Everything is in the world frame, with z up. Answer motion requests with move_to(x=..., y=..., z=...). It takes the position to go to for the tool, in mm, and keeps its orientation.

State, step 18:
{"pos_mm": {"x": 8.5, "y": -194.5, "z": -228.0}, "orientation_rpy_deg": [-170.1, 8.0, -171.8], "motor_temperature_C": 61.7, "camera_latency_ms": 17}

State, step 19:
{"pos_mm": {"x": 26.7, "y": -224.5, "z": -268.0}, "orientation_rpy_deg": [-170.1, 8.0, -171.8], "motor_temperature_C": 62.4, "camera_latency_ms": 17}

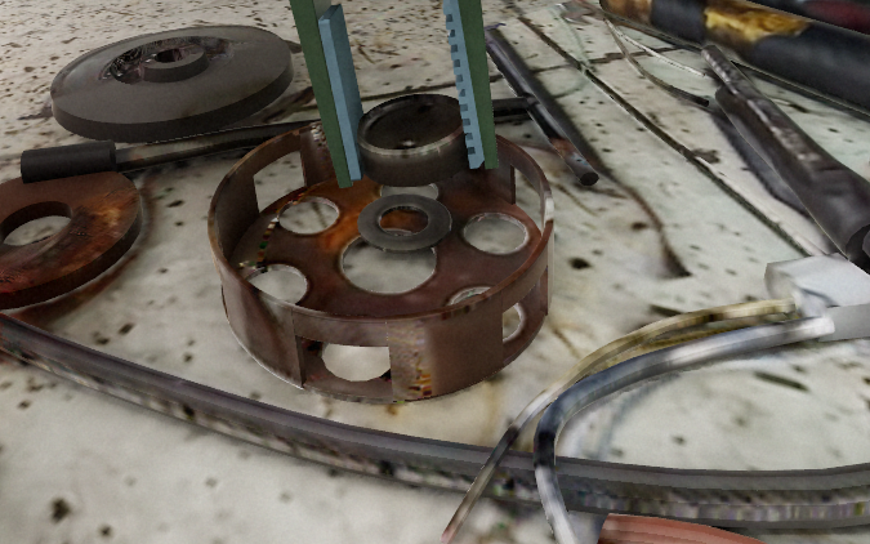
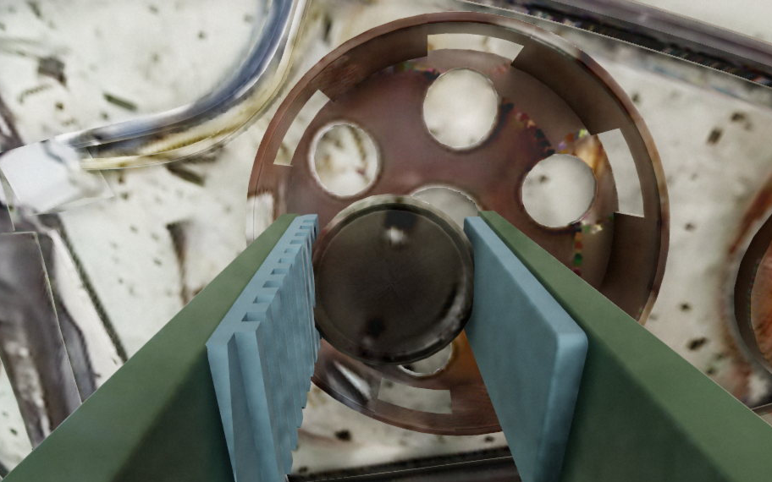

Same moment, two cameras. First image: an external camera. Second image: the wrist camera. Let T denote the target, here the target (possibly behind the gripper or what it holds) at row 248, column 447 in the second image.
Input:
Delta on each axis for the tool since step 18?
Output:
{"x": 18.2, "y": -30.0, "z": -40.0}
